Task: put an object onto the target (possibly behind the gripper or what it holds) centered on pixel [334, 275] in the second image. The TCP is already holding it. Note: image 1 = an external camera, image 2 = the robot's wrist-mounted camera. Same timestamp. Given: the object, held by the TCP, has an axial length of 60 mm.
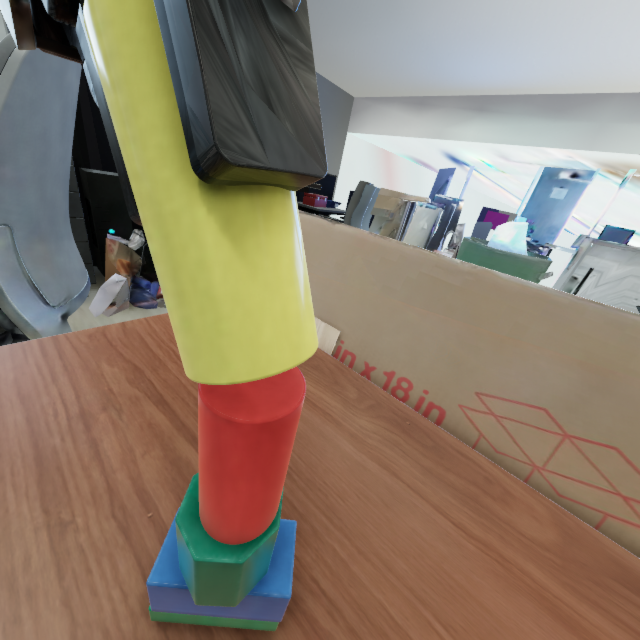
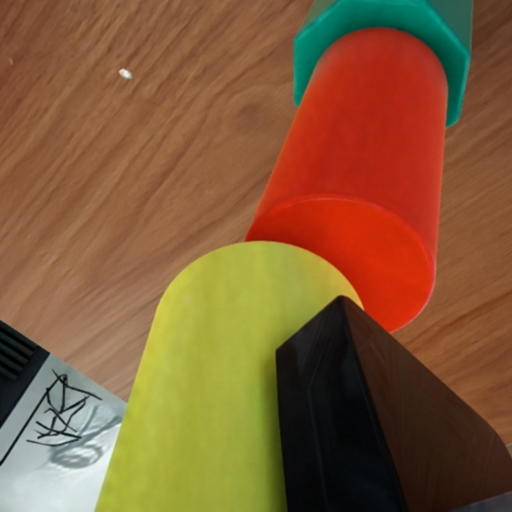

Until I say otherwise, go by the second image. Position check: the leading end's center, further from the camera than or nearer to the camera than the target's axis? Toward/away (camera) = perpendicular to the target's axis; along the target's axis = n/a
further
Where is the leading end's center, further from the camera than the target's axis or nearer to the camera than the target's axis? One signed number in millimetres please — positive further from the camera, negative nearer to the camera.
1.9
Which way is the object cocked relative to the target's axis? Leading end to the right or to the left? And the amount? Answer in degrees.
10 degrees left
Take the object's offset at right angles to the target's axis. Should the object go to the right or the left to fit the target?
It should go to the right.
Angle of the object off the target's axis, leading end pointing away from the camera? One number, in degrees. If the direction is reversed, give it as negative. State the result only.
21
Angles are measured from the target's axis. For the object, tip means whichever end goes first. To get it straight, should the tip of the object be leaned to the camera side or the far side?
Lean it 21° to the camera side.
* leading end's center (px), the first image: (255, 355)
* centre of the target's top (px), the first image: (255, 379)
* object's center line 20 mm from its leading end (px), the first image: (238, 268)
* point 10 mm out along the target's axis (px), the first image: (258, 350)
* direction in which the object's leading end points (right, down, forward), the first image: [0.13, 0.96, 0.23]
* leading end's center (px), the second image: (260, 338)
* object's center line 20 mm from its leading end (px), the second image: (262, 426)
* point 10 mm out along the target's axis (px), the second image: (324, 322)
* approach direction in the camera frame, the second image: [0.21, -0.64, 0.74]
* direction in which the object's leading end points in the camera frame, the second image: [-0.04, -0.38, 0.93]
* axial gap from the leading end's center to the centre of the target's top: 14.4 mm
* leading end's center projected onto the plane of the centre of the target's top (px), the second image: (282, 270)
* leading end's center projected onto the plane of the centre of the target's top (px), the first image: (250, 400)
